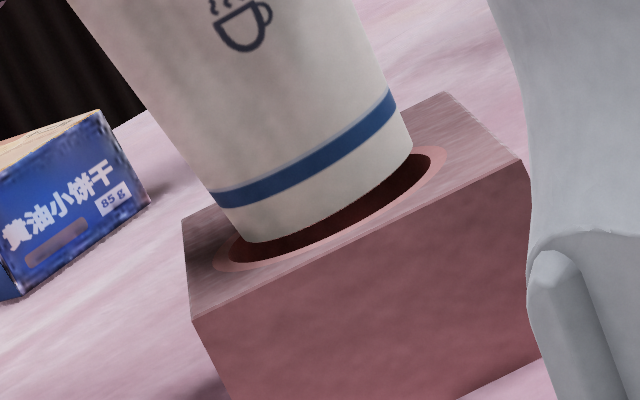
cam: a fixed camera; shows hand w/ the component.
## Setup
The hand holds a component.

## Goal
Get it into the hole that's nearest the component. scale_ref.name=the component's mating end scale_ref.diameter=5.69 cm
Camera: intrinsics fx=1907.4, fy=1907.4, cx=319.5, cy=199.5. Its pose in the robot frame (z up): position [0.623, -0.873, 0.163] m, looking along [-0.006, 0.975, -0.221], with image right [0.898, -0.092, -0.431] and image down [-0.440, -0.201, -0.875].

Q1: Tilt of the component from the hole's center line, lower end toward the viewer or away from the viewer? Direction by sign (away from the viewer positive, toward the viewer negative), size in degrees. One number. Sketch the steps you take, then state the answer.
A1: Lower end at (327, 189)
50 mm back along its center line: (234, 27)
If it were straight, that would be at (244, 21)
The difference has a component of 0.4 px toward the viewer
At about 0.47 px/mm, that's 0.4 / 0.47 = 0.9 mm
Its top leans asin(0.9 / 50) = 1° that way, so its lower end points away from the viewer
=> 1
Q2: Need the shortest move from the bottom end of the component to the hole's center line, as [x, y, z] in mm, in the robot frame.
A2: [-1.7, -8.0, 0.0]
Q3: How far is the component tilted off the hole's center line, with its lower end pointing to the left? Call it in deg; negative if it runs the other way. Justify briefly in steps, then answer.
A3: Lower end at (327, 189)
50 mm back along its center line: (234, 27)
If it were straight, that would be at (244, 21)
The difference has a component of 12.2 px to the left
At about 3.86 px/mm, that's 12.2 / 3.86 = 3.2 mm
Its top leans asin(3.2 / 50) = 4° that way, so its lower end points to the right
=> -4
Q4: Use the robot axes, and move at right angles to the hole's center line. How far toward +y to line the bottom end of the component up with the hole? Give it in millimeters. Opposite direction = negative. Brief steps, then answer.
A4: Move to the right ≈ -1.7 mm, along [1.00, 0.00, 0.00]
Move away from the viewer ≈ -8.0 mm, along [0.00, 1.00, 0.00]
y: -1.7 × 0.0 + -8.0 × 1.0 = -8.0 mm
=> -8.0
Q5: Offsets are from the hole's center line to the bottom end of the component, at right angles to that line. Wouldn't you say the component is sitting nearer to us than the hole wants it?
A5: No
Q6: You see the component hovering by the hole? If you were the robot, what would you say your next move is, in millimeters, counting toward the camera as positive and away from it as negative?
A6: +8.0 mm
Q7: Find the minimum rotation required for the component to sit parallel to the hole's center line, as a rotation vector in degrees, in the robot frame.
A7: [-1, 4, 0]
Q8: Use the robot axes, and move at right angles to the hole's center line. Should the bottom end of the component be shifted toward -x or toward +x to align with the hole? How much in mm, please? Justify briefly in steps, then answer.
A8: Move to the right ≈ -1.7 mm, along [1.00, 0.00, 0.00]
Move away from the viewer ≈ -8.0 mm, along [0.00, 1.00, 0.00]
x: -1.7 × 1.0 + -8.0 × 0.0 = -1.7 mm
=> 1.7 mm -x
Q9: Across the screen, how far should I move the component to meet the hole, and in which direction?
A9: 1.7 mm to the left
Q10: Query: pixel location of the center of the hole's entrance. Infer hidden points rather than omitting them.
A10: (328, 207)
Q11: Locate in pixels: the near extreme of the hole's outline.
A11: (340, 231)
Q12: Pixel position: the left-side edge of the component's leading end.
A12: (242, 238)
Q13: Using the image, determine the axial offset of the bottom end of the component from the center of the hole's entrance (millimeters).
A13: 2.4
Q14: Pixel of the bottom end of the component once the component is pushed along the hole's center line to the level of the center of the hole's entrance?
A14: (331, 198)
